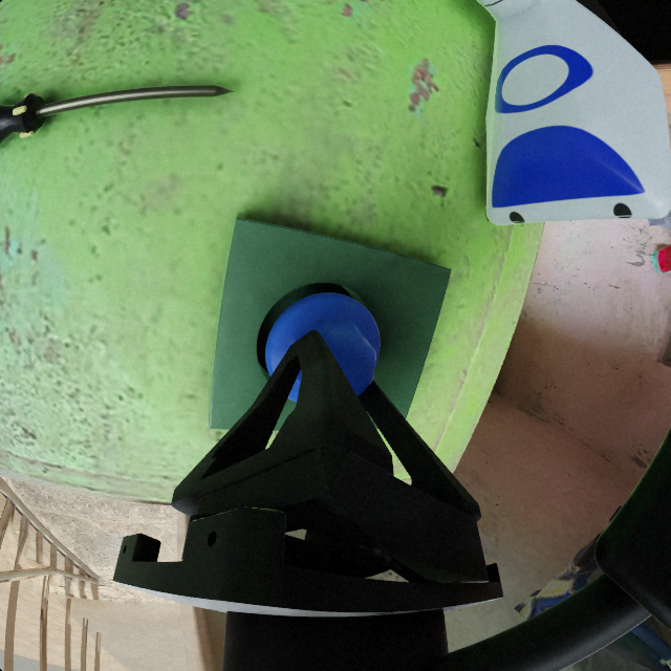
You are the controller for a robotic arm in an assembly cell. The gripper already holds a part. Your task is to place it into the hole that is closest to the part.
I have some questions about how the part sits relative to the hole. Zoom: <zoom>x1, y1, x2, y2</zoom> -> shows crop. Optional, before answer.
<zoom>200, 250, 400, 450</zoom>
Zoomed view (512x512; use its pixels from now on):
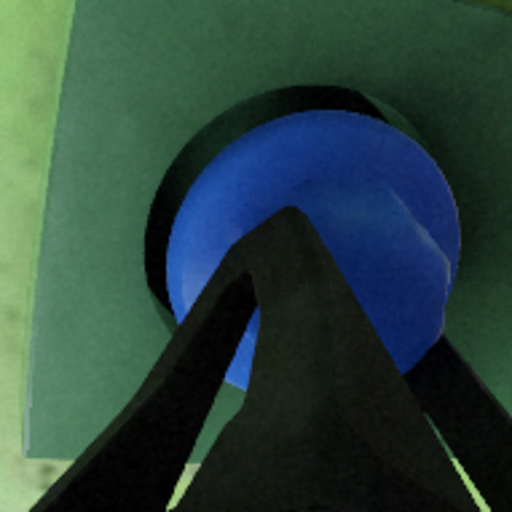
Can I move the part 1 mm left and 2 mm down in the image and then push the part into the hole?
No. That move goes the wrong way. Move the part 1 mm left and 2 mm up in the image. Then guide it straight in.
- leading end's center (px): [317, 259]
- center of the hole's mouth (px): [304, 244]
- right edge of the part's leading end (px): [453, 240]
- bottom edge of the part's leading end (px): [320, 390]
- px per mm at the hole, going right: 5.1
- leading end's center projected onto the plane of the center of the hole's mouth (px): [311, 253]
